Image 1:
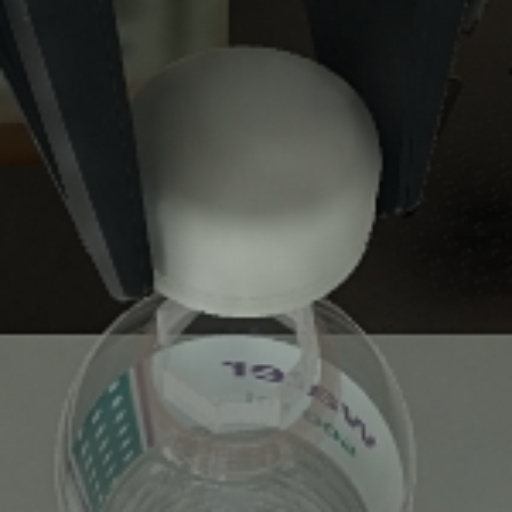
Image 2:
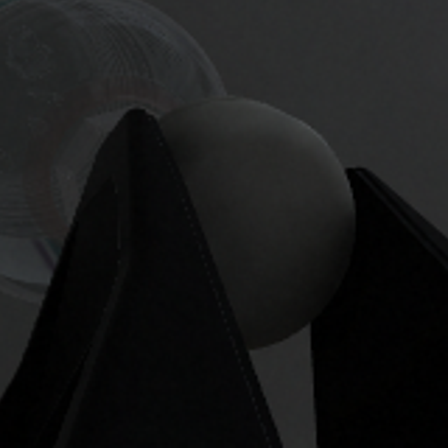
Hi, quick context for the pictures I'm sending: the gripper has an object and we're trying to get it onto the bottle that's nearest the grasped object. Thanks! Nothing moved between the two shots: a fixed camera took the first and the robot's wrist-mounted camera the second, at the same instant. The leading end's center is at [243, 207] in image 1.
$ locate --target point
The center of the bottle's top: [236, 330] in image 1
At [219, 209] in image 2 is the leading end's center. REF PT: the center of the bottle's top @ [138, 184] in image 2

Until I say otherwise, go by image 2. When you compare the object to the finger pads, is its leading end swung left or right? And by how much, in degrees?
0 degrees
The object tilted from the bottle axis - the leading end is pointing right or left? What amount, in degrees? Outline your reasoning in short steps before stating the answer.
Leading end at [219, 209]
10 mm back along its center line: [246, 228]
If it were straight, that would be at [249, 227]
The difference has a component of 2.4 px left
At about 8.03 px/mm, that's 2.4 / 8.03 = 0.3 mm
Its rear end leans asin(0.3 / 10) = 2° that way, so its leading end points right
Answer: Right, 2 degrees
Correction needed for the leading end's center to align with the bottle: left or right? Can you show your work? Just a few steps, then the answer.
Leading end at [219, 209], bottle at [138, 184]
Gap along the axis ≈ 33.1 mm
Pushed straight on, it lands at [150, 165]
Its miss has a component of 11.4 px right
Scale that way ≈ 6.08 px/mm
Offset = 11.4 / 6.08 = 1.9 mm
Answer: Left
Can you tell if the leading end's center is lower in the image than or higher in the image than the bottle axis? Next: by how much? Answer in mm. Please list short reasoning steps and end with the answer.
Leading end at [219, 209], bottle at [138, 184]
Gap along the axis ≈ 33.1 mm
Pushed straight on, it lands at [150, 165]
Its miss has a component of 17.9 px up in the image
Scale that way ≈ 6.33 px/mm
Offset = 17.9 / 6.33 = 2.8 mm
Answer: Higher, 2.8 mm
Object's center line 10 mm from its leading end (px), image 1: [247, 147]
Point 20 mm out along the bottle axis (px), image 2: [175, 211]
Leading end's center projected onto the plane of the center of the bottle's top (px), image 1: [238, 352]
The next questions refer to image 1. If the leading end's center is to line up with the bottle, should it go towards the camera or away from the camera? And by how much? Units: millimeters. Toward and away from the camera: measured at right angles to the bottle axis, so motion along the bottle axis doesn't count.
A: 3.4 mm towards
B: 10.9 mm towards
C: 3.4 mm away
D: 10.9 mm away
C
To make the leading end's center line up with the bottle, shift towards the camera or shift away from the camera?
Away
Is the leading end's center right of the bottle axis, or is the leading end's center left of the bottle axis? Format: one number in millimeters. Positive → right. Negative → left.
0.4
